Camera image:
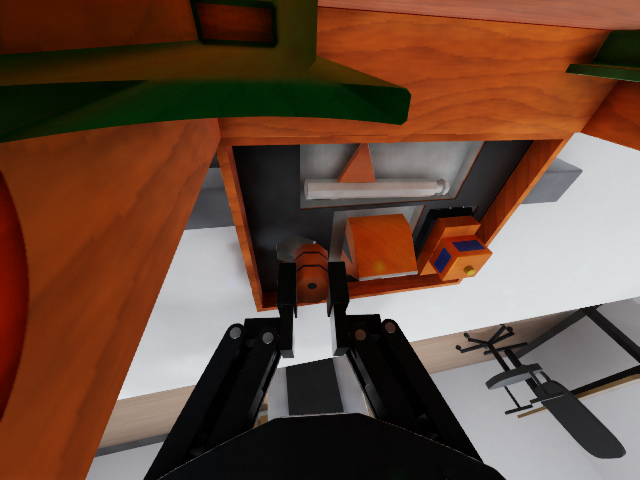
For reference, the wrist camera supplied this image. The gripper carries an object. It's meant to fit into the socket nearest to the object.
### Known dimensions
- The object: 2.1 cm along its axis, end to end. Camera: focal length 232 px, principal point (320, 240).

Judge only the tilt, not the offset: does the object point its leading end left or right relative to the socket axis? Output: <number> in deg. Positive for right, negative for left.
6
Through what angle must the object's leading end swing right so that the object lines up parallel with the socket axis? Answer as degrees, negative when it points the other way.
-6
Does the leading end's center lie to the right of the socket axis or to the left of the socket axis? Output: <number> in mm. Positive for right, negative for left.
6
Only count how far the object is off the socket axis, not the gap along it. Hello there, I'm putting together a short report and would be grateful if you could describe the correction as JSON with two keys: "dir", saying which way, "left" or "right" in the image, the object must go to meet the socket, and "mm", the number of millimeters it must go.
{"dir": "left", "mm": 6}
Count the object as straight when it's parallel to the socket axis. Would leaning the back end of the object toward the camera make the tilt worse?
Yes
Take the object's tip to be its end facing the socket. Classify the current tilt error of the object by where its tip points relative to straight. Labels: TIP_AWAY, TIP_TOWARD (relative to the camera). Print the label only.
TIP_AWAY
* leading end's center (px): (310, 256)
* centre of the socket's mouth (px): (296, 251)
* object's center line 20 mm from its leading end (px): (312, 289)
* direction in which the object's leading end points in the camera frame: [-0.06, -0.59, 0.80]
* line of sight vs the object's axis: 40°
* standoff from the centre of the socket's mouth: 4 mm
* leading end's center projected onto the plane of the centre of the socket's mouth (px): (309, 249)
